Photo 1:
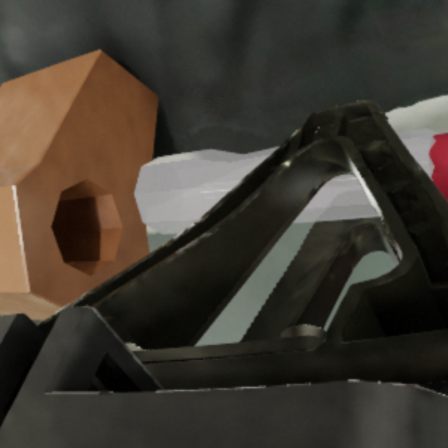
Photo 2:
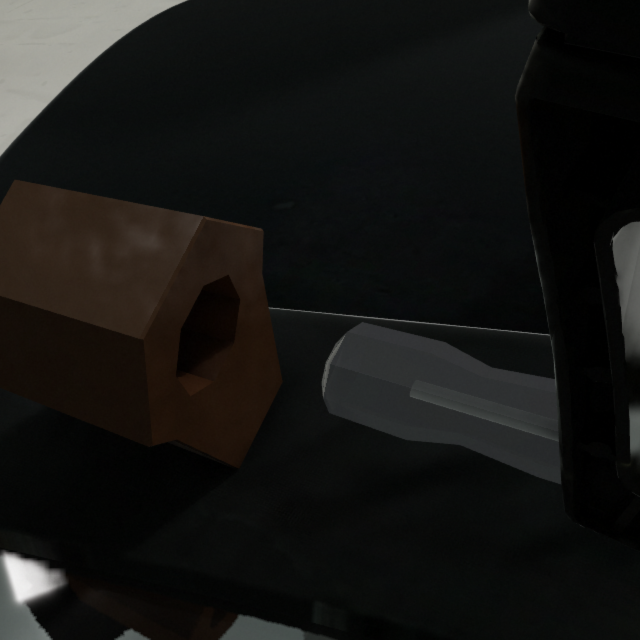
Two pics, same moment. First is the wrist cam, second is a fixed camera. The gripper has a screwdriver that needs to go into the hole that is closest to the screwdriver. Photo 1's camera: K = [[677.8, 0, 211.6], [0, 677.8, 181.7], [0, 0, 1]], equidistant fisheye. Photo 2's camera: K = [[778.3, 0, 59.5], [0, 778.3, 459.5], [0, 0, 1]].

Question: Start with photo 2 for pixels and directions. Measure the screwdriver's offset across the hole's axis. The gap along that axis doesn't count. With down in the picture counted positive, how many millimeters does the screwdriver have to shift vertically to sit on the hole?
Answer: 1 mm
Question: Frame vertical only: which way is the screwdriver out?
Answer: Toward the top
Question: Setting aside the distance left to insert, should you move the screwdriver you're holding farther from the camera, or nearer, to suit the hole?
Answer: Nearer
